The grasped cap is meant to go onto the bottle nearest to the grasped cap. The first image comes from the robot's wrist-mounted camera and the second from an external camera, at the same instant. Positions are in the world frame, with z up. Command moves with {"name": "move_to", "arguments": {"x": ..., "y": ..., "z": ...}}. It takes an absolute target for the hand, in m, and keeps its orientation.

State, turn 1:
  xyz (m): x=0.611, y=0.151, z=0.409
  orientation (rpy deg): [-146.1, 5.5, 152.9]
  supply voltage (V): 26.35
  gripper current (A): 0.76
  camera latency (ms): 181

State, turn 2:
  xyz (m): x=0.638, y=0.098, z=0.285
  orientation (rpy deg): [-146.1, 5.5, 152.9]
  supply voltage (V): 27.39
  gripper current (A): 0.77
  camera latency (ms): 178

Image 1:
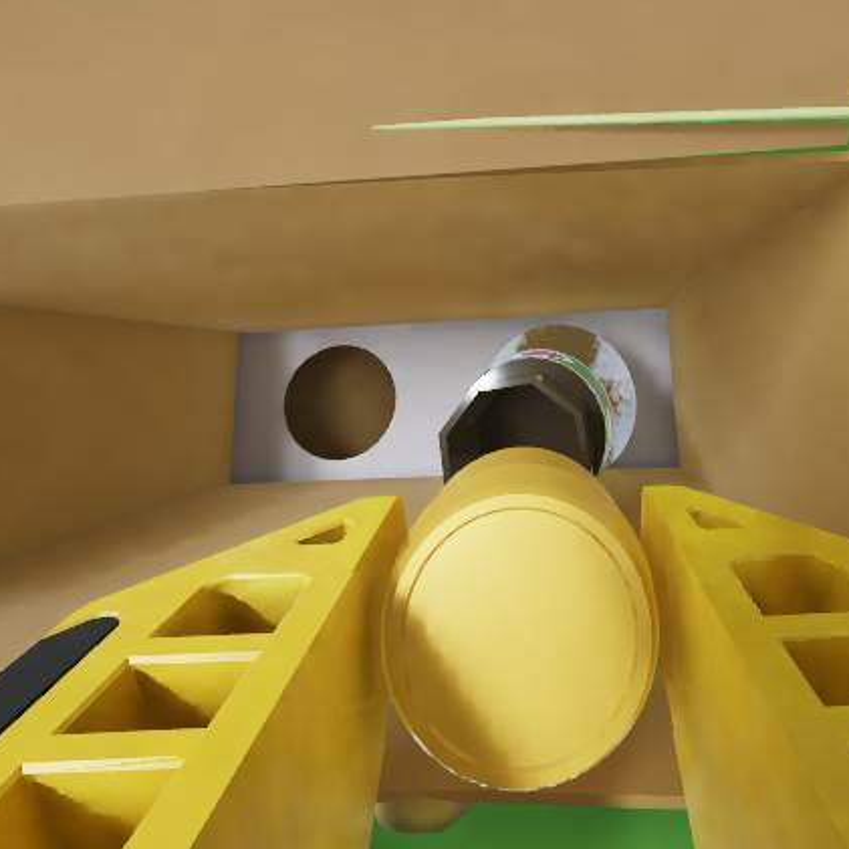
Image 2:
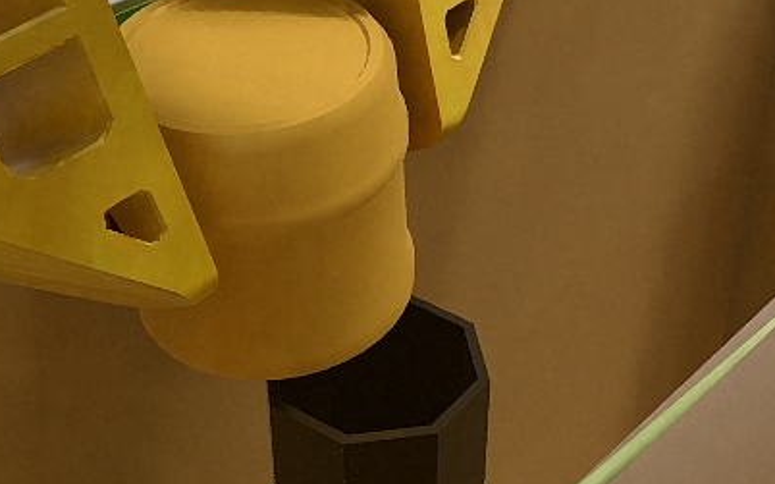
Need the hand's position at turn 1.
x=0.611, y=0.151, z=0.409
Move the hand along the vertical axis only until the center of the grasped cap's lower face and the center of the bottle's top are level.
{"name": "move_to", "arguments": {"x": 0.638, "y": 0.098, "z": 0.279}}
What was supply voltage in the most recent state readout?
27.39 V
